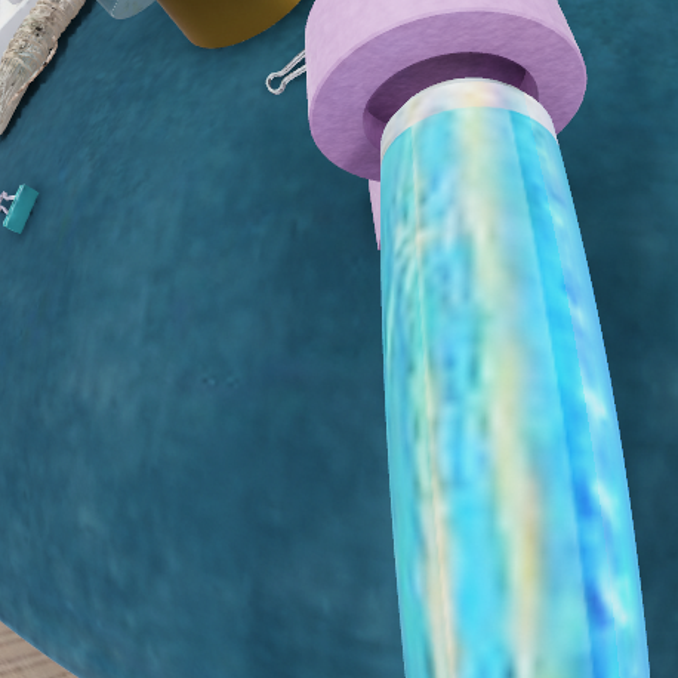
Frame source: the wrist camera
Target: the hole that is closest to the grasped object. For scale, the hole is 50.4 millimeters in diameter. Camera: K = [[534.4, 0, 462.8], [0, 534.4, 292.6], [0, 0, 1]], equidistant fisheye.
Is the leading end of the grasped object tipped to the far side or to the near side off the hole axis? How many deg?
10° to the far side

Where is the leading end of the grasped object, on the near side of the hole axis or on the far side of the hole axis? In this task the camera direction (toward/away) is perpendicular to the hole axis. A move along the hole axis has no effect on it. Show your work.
Leading end at (466, 133), hole at (451, 114)
Gap along the axis ≈ 9.3 mm
Pushed straight in, it lands at (459, 106)
Its miss has a component of 5.2 px to the near side
Scale that way ≈ 2.1 px/mm
Offset = 5.2 / 2.1 = 2.5 mm
So: Near side

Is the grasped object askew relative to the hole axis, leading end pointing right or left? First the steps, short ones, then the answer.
Leading end at (466, 133)
50 mm back along its center line: (487, 300)
If it were straight, that would be at (509, 309)
The difference has a component of 19.1 px left
At about 4.42 px/mm, that's 19.1 / 4.42 = 4.3 mm
Its rear end leans asin(4.3 / 50) = 5° that way, so its leading end points right
So: Right
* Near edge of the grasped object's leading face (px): (454, 76)
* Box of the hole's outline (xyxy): [362, 52, 538, 162]
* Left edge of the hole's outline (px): (365, 136)
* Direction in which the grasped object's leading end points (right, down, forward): [-0.09, -0.89, 0.45]
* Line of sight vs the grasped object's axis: 47°
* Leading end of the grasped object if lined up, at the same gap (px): (458, 140)
